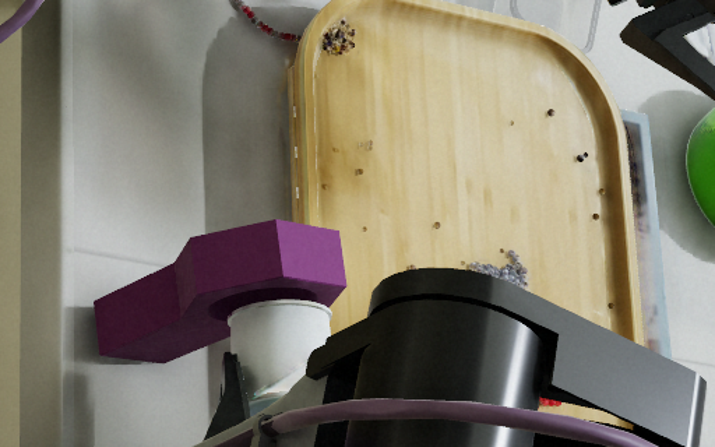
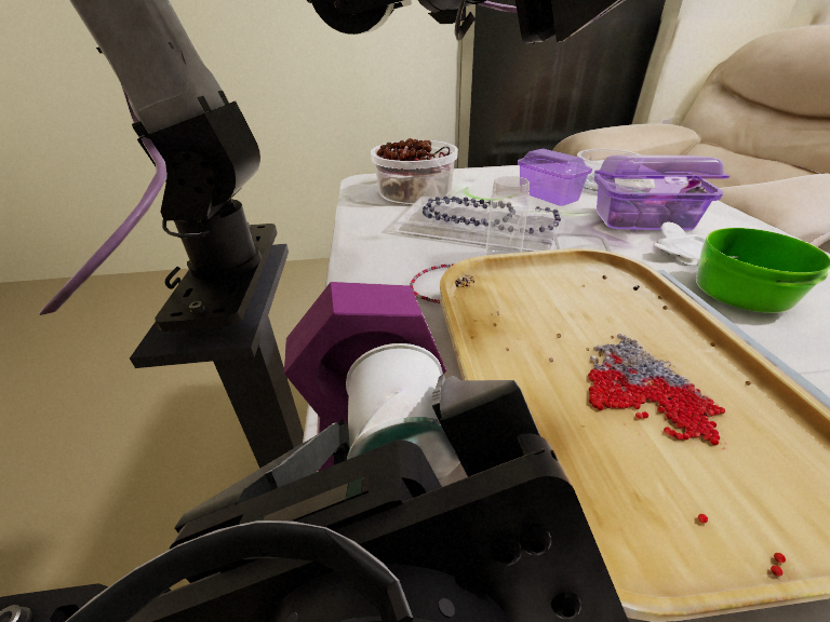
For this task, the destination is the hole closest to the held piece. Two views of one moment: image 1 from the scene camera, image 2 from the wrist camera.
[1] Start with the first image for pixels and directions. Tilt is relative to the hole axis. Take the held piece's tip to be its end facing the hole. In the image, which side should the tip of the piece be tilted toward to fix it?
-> Left
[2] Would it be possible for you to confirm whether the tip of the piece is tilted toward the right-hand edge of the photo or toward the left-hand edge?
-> It is tilted toward the right-hand edge.
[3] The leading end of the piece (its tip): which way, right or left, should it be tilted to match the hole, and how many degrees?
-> Left, 4°
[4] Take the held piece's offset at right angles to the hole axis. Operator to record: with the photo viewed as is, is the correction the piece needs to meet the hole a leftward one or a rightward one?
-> Leftward
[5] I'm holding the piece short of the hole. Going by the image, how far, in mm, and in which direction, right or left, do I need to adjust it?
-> 7.2 mm, left
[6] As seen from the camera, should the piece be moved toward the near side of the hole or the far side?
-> near
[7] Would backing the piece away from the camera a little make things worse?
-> Yes
